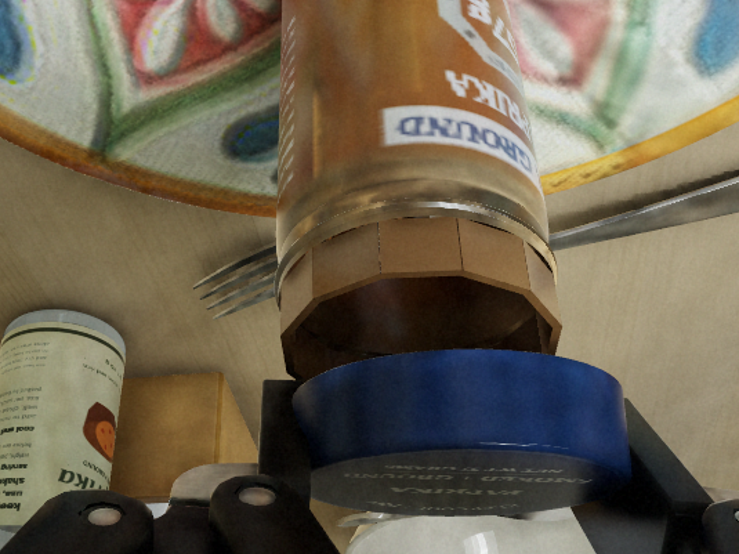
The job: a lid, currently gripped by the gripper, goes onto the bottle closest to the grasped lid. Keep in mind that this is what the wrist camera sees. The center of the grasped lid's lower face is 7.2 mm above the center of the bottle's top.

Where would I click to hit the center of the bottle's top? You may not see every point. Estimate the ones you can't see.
x=418, y=352

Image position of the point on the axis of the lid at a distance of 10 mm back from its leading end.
x=456, y=464

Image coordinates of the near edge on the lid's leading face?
x=449, y=348

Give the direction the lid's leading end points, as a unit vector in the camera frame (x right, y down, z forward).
[0.03, -0.91, 0.42]

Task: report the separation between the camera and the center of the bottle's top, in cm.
16.1 cm

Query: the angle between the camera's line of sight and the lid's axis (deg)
74°

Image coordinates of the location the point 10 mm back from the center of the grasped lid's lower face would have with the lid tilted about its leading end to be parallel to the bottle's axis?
x=458, y=460

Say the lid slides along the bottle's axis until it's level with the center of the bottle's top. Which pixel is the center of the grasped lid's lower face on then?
x=448, y=362

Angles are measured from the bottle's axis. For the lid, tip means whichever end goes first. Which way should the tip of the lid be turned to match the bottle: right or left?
Left

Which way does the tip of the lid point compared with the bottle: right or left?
Right

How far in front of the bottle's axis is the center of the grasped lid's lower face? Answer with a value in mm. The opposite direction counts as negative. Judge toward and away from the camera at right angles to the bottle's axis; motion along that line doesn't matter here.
-3.8

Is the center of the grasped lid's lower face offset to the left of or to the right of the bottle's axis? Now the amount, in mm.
right, 4.7 mm

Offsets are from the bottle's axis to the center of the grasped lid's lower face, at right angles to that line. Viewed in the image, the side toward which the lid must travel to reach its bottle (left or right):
Left

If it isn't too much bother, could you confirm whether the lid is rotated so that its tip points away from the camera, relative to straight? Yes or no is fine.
No

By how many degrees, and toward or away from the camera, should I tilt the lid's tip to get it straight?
11 degrees, away from the camera.

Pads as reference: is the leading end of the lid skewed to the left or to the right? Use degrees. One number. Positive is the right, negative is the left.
-1

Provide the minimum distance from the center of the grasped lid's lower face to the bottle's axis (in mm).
6.0 mm
